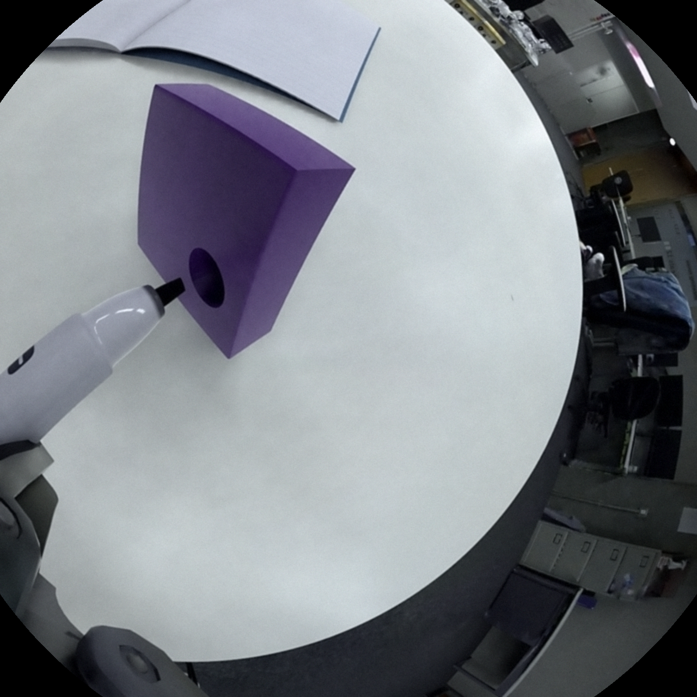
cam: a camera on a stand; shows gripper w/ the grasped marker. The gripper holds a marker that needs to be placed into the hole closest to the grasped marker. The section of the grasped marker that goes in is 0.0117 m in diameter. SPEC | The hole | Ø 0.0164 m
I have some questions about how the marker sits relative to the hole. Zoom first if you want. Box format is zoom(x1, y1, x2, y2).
zoom(30, 230, 250, 450)
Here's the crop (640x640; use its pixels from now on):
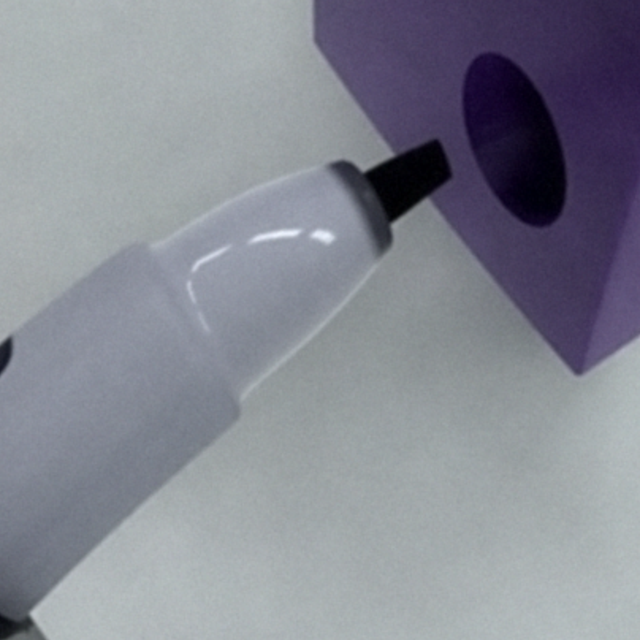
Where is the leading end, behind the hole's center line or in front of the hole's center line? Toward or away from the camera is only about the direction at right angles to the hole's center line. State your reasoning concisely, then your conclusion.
Leading end at (449, 154), hole at (510, 142)
Gap along the axis ≈ 4.9 mm
Pushed straight in, it lands at (495, 133)
Its miss has a component of 11.0 px away from the viewer
Scale that way ≈ 5.11 px/mm
Offset = 11.0 / 5.11 = 2.2 mm
Final answer: behind
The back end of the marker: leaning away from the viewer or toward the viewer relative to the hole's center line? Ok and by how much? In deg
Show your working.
If it were straight, the marker would be seen about 67° from end-on
It's seen about 70° from end-on
Its back end leans 70 - 67 = 3° away from the viewer, so its leading end points toward the viewer
Final answer: 3° away
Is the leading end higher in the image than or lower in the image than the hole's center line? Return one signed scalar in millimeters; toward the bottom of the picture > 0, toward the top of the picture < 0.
-1.3
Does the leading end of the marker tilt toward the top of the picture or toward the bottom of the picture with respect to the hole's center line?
up
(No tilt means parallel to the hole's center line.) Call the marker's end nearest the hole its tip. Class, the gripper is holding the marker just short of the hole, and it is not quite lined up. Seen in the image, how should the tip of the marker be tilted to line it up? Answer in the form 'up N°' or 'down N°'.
down 5°
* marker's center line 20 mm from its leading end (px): (255, 279)
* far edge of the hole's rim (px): (474, 157)
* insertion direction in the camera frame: [0.53, -0.49, 0.69]
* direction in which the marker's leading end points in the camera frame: [0.55, -0.56, 0.62]
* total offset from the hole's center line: 2.5 mm
